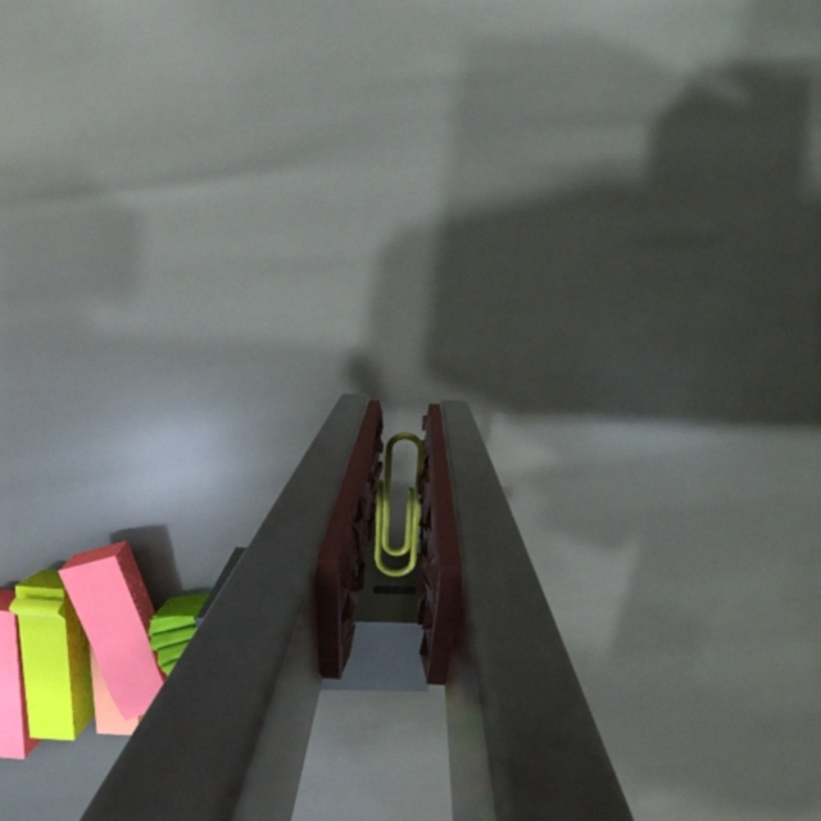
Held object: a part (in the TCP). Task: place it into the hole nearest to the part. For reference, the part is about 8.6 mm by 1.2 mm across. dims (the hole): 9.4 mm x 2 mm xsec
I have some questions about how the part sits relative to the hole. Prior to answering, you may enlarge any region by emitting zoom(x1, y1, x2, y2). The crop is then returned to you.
zoom(310, 450, 510, 650)
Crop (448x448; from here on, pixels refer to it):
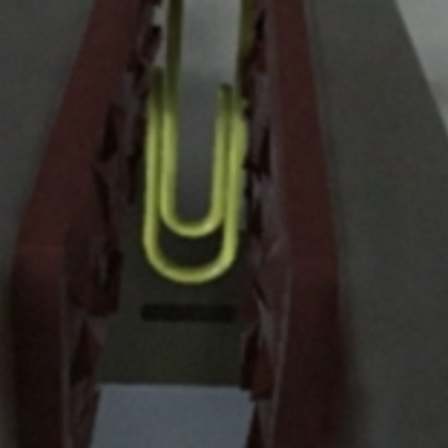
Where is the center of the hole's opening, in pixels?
(189, 313)
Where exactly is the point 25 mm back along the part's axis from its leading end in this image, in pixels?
(201, 47)
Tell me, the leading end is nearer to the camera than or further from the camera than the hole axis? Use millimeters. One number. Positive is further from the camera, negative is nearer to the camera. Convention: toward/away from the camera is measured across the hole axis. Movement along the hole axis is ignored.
+1.8
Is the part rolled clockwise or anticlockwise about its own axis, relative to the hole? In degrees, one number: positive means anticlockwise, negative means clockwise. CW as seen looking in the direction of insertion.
-3
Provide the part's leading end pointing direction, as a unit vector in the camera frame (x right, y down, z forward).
[-0.06, 0.94, 0.34]
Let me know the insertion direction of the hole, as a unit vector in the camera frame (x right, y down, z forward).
[-0.06, 0.92, 0.40]
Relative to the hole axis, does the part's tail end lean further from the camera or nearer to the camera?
Further
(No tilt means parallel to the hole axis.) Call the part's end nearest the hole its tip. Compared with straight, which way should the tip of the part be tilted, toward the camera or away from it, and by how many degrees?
Away from the camera, 4°
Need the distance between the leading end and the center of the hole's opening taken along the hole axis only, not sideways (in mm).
2.1 mm
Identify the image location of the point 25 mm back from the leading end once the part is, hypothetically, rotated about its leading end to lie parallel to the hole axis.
(202, 57)
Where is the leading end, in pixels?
(188, 280)
